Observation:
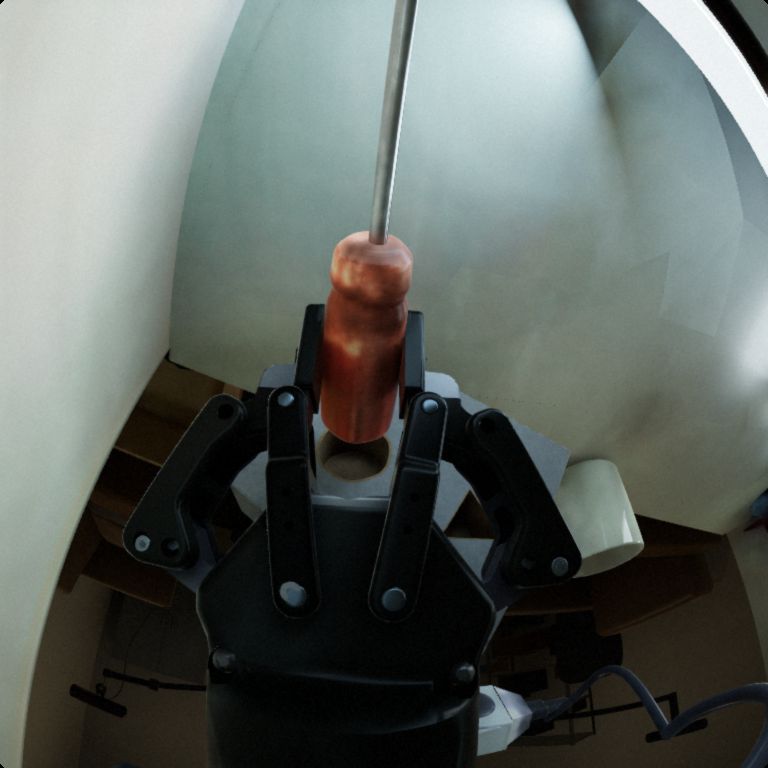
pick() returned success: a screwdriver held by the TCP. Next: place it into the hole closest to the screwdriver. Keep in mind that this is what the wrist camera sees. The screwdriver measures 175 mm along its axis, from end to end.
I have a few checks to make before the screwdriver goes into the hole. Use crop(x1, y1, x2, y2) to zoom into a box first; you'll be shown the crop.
crop(120, 110, 520, 510)
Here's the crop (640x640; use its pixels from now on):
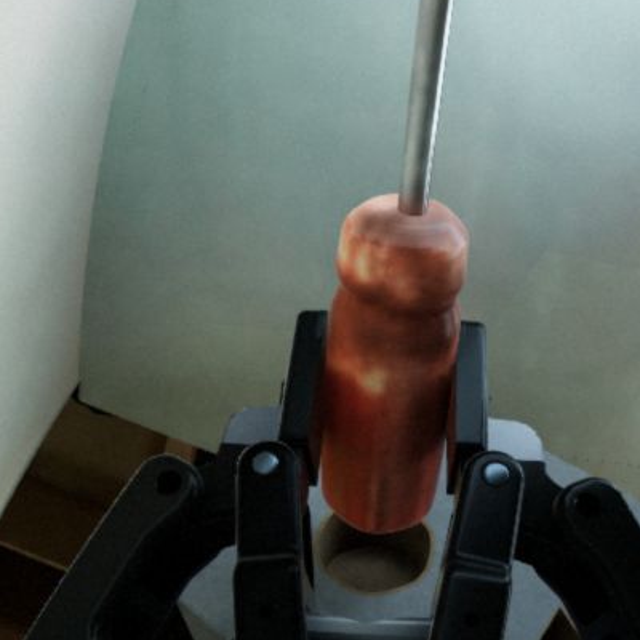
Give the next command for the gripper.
It's lined up and straight, so push it straight in.
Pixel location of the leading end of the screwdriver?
(379, 494)
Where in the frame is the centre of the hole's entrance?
(374, 544)
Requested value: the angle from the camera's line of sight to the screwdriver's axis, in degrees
39 deg
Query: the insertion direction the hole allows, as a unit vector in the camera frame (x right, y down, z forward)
[-0.10, 0.72, 0.69]
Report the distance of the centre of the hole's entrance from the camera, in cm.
19.2 cm
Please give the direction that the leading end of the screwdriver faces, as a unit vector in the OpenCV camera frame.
[-0.11, 0.70, 0.70]
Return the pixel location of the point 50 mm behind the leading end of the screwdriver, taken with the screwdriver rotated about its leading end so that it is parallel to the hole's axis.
(390, 355)
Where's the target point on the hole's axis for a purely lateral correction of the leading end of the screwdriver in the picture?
(378, 495)
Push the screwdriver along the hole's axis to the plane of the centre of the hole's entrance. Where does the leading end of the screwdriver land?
(375, 543)
